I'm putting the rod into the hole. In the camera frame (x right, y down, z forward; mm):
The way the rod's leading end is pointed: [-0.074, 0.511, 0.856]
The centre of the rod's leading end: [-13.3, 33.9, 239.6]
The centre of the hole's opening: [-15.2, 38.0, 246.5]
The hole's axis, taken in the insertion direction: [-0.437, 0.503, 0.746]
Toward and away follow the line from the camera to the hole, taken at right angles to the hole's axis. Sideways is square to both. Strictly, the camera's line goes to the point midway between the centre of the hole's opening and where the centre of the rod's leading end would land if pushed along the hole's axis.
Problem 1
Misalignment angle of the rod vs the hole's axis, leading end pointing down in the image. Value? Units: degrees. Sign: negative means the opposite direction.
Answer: +15
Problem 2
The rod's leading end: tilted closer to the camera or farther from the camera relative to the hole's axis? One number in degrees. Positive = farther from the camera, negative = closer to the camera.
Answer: +16
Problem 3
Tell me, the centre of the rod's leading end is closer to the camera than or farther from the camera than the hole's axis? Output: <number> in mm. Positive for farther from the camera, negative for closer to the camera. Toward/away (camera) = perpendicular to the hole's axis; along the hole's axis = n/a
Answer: -1.5
